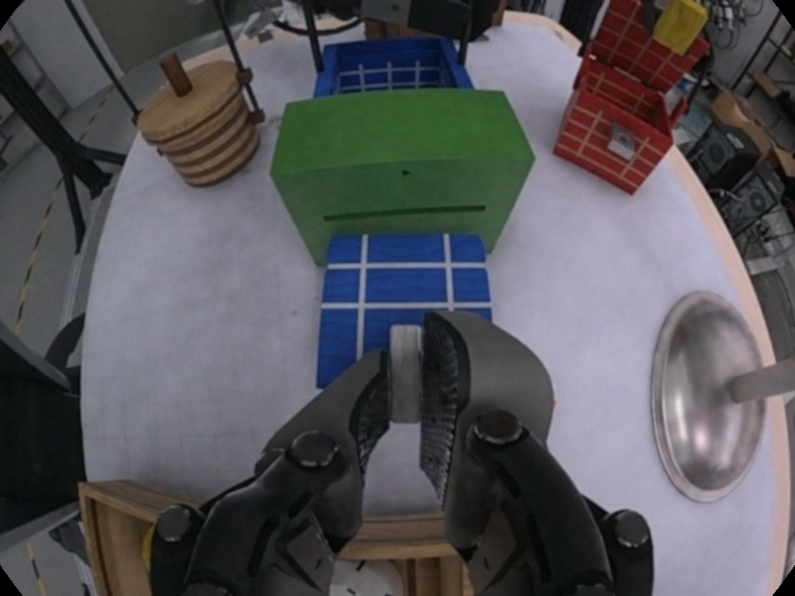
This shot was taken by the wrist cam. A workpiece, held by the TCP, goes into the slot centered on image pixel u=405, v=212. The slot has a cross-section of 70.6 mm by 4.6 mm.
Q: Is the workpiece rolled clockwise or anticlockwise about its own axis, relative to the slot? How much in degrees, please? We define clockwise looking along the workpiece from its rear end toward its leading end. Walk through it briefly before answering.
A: Across its leading end, its midline runs from [332, 237] to [479, 236]
Matched to the slot, that would run from [332, 236] to [479, 236]
So it's rolled about 1° anticlockwise
=> anticlockwise, 1 degree

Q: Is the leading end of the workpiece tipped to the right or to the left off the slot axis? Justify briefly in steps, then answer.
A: Leading end at [405, 235]
50 mm back along its center line: [406, 346]
If it were straight, that would be at [416, 345]
The difference has a component of 10.5 px to the left
At about 2.55 px/mm, that's 10.5 / 2.55 = 4.1 mm
Its rear end leans asin(4.1 / 50) = 5° that way, so its leading end points to the right
=> right

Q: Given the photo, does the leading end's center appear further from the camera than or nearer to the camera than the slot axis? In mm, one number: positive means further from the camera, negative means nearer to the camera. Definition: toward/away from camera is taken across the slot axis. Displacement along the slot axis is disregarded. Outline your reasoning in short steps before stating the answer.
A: Leading end at [405, 235], slot at [405, 212]
Gap along the axis ≈ 5.0 mm
Pushed straight in, it lands at [404, 226]
Its miss has a component of 14.5 px further from the camera
Scale that way ≈ 1.27 px/mm
Offset = 14.5 / 1.27 = 11.4 mm
=> +11.4
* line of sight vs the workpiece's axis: 58 degrees
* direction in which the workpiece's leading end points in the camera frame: [0.01, -0.93, 0.36]
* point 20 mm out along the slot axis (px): [409, 252]
